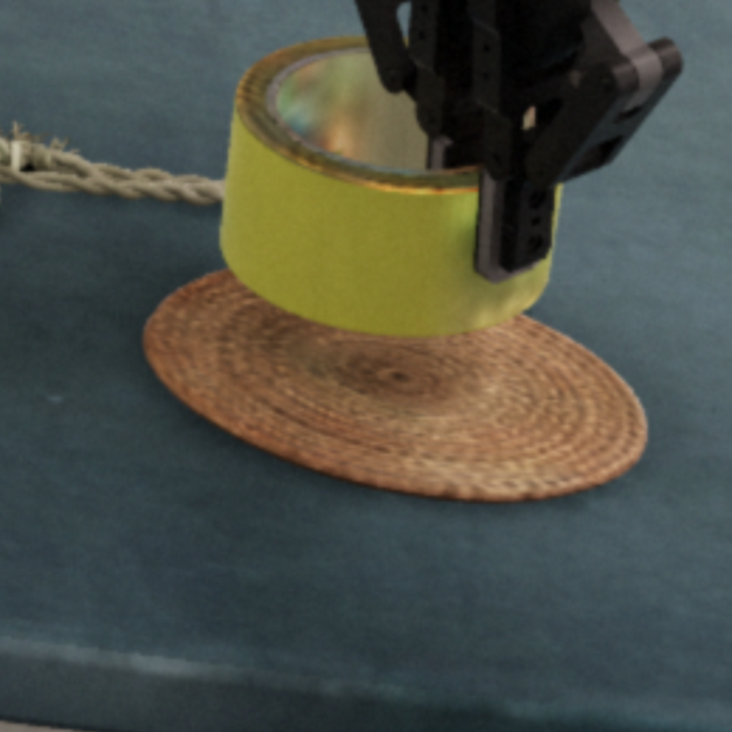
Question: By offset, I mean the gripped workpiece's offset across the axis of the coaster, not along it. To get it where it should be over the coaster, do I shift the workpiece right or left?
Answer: right
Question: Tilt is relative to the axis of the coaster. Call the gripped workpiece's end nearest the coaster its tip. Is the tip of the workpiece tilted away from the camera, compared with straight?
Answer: Yes
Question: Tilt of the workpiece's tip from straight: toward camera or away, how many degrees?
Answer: Away, 6.6°
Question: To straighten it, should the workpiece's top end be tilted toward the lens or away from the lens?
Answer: Away from the lens, 6.6 degrees.
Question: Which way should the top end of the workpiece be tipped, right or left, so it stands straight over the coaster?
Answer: It should be tipped right.
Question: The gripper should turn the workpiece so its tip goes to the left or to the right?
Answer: So the tip goes to the left.
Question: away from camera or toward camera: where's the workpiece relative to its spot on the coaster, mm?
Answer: away from camera, 16 mm
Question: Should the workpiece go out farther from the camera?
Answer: No
